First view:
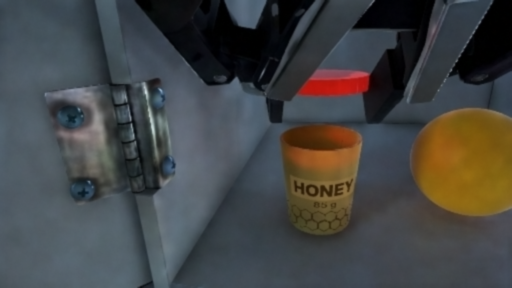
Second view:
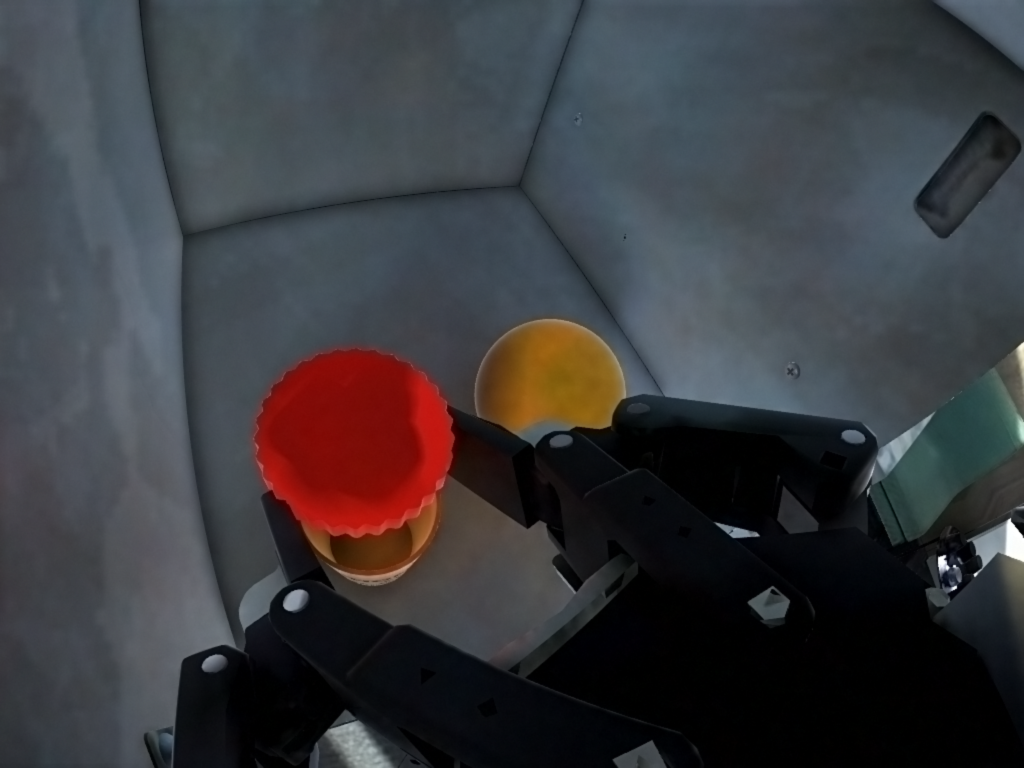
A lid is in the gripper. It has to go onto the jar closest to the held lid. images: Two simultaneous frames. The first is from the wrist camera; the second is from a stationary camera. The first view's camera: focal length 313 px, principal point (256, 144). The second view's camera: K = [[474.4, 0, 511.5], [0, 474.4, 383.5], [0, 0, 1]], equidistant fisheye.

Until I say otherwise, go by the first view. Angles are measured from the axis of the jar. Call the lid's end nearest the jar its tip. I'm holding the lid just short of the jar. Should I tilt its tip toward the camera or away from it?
Away from the camera.
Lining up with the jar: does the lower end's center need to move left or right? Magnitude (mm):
0.0 mm
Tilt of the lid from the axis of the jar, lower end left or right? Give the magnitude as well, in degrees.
left, 1°
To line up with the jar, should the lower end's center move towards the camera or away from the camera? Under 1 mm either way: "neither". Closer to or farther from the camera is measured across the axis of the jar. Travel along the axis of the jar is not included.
towards
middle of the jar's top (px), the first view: (320, 136)
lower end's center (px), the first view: (321, 88)
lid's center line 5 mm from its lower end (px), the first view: (321, 79)
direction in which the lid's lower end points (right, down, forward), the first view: [0.03, 0.95, 0.32]
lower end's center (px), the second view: (354, 443)
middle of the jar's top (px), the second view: (366, 501)
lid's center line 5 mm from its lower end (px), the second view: (353, 433)
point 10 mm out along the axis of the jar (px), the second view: (365, 489)
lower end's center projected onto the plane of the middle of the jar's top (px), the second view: (358, 478)
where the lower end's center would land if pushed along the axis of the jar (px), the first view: (320, 132)
